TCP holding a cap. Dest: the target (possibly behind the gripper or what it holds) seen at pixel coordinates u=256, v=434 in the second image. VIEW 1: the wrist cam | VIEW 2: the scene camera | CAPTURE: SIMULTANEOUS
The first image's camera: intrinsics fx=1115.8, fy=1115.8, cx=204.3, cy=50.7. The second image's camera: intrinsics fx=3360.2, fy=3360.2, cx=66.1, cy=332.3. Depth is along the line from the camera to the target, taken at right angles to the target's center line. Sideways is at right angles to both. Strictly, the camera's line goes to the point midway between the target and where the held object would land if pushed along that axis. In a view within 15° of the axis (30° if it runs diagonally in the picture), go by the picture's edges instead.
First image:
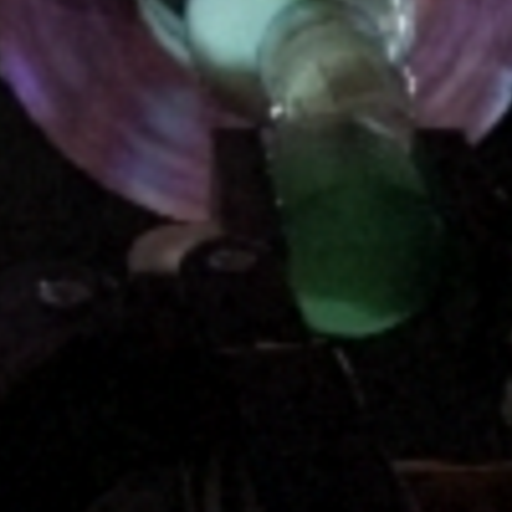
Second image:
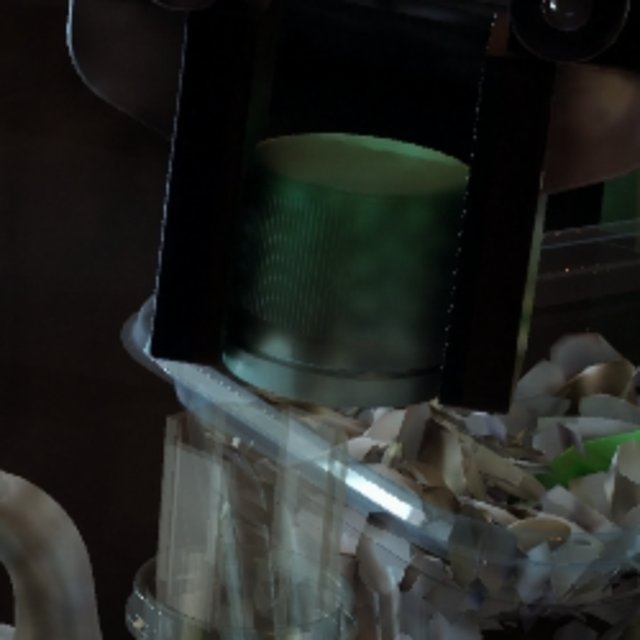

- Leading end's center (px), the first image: x=330, y=185
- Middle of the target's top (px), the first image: x=370, y=149
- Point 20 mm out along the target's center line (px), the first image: x=401, y=206
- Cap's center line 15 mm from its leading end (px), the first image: x=347, y=233
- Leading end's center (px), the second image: x=338, y=368
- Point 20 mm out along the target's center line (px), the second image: x=270, y=256
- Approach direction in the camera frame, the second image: [-0.06, 0.94, 0.33]
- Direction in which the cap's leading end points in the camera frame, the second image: [-0.08, 0.94, 0.32]
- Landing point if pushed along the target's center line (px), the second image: x=332, y=435
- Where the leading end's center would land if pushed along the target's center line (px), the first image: x=321, y=164
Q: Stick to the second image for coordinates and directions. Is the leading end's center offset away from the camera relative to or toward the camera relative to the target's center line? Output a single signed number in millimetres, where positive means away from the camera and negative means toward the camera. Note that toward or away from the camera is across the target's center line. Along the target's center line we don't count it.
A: 2
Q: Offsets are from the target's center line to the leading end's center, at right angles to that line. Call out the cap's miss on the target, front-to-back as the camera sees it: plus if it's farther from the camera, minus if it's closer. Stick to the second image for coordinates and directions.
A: +2 mm
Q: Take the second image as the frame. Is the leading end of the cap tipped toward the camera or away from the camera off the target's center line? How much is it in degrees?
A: 1° toward
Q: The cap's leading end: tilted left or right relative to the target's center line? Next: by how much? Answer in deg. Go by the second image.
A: 2° left
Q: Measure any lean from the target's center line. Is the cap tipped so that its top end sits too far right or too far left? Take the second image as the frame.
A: right
